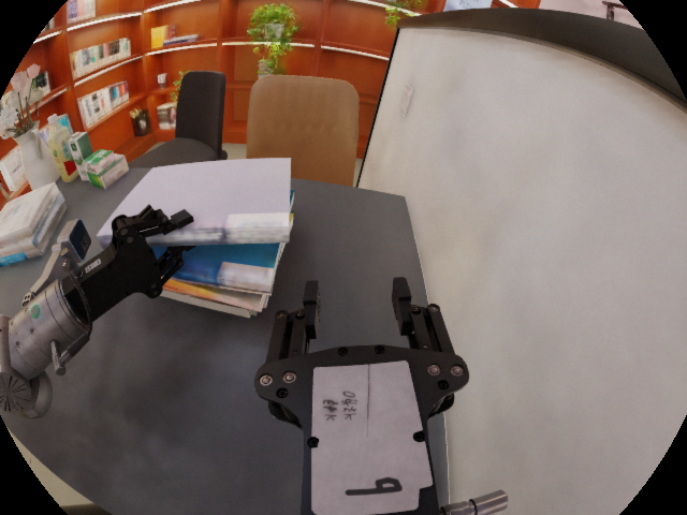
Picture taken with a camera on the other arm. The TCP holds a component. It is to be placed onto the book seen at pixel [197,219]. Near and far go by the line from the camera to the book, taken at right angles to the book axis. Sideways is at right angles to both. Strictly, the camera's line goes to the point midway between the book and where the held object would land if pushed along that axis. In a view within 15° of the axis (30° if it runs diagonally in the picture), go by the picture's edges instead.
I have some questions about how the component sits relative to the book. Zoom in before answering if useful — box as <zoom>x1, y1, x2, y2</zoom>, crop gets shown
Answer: <zoom>0, 50, 400, 450</zoom>
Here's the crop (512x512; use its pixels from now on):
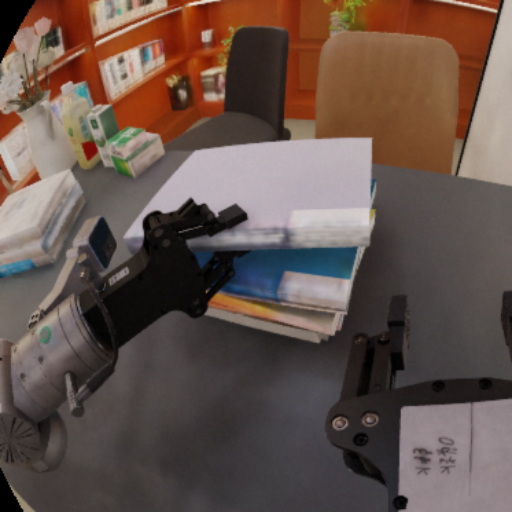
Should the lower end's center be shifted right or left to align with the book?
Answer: Left
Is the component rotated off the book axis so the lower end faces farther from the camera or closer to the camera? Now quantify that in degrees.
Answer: 7 degrees closer
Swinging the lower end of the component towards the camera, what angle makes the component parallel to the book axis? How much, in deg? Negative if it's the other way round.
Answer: -7
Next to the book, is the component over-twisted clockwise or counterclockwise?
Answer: counterclockwise
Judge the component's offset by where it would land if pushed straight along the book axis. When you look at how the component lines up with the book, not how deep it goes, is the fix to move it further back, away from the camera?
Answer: No
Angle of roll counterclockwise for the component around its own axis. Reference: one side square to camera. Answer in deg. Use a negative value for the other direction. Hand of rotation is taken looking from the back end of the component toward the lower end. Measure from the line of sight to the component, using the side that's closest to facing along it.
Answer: -23
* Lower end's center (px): (259, 194)
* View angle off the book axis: 51 degrees
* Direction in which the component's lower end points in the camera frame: [-0.11, 0.73, 0.68]
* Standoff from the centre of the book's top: 17.5 mm
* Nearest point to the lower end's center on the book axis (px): (249, 203)
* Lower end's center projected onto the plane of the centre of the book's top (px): (262, 208)
